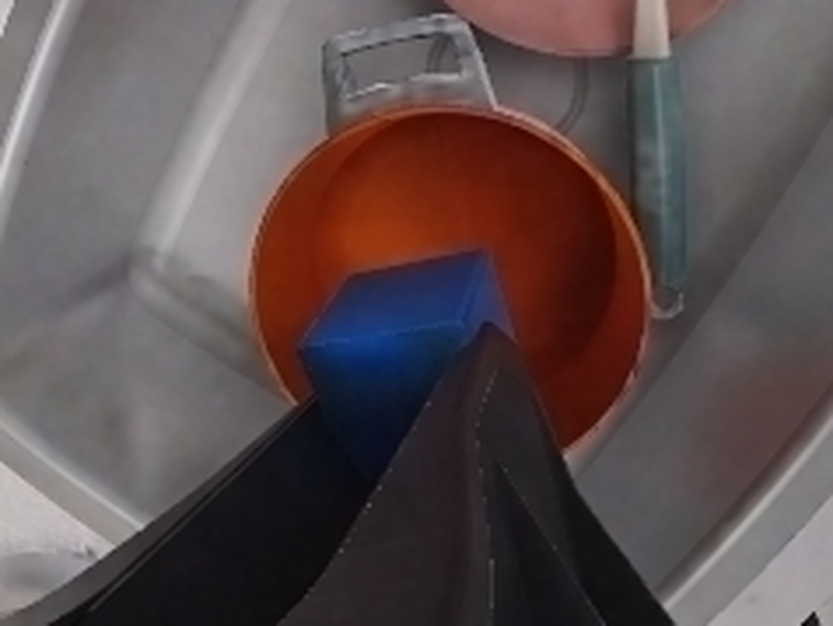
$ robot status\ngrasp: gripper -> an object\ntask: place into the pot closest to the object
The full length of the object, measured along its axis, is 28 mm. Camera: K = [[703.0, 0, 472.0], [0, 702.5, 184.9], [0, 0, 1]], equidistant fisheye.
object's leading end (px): (437, 324)
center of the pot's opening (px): (443, 313)
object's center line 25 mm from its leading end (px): (406, 400)
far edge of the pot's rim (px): (387, 467)
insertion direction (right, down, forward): [0.09, -0.19, 0.98]
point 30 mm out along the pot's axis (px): (420, 379)
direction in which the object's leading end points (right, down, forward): [0.15, -0.31, 0.94]
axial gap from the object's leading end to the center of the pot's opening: 8.8 mm
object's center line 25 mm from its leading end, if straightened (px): (415, 383)
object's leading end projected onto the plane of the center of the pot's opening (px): (443, 308)
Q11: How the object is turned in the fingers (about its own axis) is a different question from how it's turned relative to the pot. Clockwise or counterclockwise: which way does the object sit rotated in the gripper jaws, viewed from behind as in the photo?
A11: Clockwise
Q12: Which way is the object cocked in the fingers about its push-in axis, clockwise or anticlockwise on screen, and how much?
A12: clockwise, 12°
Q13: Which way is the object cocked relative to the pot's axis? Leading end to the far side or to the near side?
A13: near side
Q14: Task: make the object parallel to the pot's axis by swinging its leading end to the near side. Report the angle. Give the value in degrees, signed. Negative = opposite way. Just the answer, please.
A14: -8
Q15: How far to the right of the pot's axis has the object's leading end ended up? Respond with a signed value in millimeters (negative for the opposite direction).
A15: -0.4
